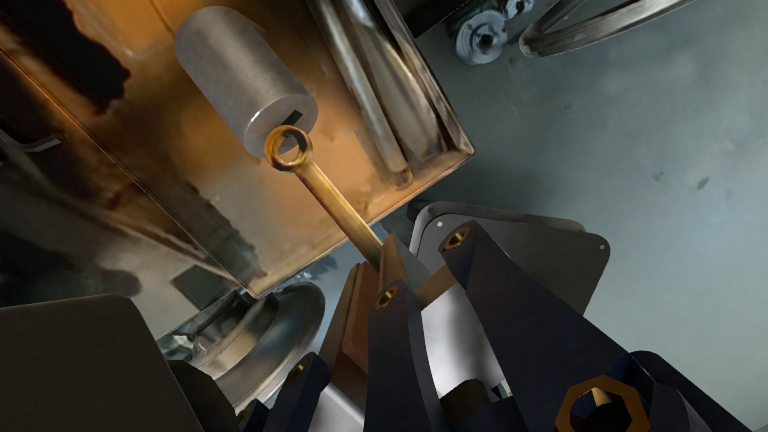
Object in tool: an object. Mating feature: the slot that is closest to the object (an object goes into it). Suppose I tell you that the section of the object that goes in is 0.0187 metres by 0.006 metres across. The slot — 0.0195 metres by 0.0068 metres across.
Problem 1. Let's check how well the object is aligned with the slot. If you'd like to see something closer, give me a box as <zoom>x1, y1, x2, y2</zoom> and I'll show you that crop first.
<zoom>180, 20, 400, 240</zoom>
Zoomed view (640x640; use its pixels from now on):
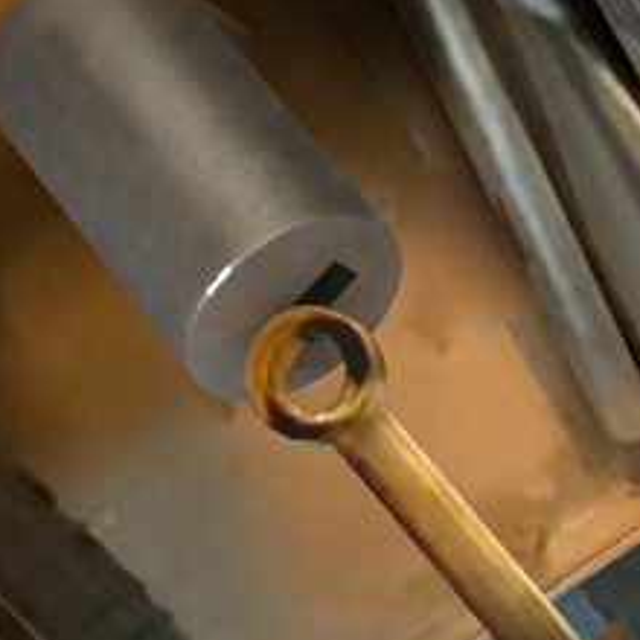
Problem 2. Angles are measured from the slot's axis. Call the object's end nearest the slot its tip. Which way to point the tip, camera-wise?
Away from the camera.
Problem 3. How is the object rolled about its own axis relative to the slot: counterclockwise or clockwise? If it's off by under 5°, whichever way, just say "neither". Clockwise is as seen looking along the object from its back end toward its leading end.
neither
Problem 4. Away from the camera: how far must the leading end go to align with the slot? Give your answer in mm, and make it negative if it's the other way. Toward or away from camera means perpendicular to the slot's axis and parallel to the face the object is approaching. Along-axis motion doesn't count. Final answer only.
3
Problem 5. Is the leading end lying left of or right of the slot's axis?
left
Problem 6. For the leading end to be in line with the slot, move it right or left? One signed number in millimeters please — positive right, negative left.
4
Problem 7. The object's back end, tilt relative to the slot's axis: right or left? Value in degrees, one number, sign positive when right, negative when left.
1
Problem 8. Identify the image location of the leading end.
(276, 329)
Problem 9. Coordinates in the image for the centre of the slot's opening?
(302, 314)
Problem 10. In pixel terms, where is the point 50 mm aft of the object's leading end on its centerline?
(498, 591)
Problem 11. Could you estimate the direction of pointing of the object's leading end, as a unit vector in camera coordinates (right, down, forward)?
[-0.65, -0.75, 0.12]
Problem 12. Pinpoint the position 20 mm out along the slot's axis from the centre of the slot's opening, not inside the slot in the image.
(381, 412)
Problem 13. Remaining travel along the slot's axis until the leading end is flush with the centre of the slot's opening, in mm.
1 mm
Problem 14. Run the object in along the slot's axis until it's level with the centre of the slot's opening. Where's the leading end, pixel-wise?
(271, 323)
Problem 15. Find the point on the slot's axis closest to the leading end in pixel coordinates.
(306, 320)
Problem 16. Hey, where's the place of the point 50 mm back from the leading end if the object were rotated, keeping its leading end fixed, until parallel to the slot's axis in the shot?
(487, 592)
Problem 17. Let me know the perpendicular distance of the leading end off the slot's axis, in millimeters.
5 mm
